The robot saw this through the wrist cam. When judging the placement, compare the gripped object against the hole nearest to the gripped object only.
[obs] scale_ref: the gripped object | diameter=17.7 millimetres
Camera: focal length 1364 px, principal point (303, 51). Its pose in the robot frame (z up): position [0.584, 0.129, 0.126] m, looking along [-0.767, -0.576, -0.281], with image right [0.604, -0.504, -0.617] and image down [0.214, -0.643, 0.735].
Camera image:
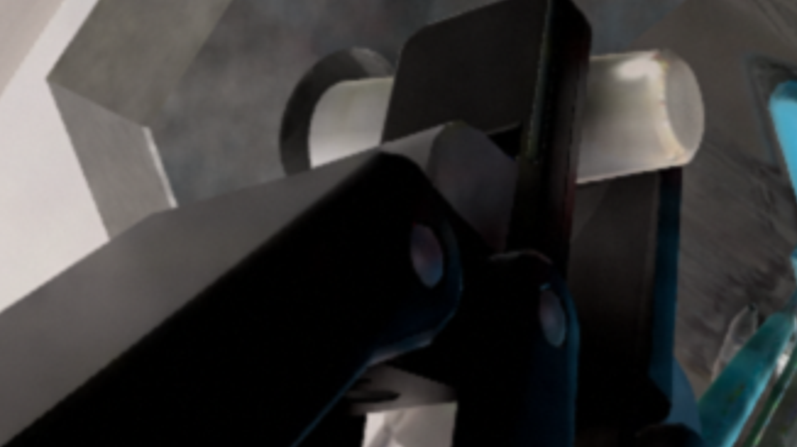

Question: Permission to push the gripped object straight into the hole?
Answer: No. Swing the gripped object's tail end 24° down in the image and 6° towards the camera, pivoting on its leading end. Shift the gripped object 2.6 mm up in the image and 1.1 mm away from the camera. Then guide it straight in.
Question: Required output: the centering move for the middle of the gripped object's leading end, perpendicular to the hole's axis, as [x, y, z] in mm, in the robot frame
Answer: [0.0, -0.1, -2.9]
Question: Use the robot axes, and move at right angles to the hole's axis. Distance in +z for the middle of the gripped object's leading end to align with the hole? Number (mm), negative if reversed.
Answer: -2.9
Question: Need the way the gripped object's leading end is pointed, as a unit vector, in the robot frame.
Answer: [-0.91, -0.07, 0.42]
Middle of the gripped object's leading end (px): (351, 151)
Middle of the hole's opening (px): (344, 126)
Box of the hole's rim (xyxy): [279, 48, 405, 204]
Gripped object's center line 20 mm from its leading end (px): (486, 133)
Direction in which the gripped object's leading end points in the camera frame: [-0.77, 0.16, 0.62]
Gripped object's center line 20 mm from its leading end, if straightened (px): (461, 199)
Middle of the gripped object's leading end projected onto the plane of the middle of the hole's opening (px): (330, 143)
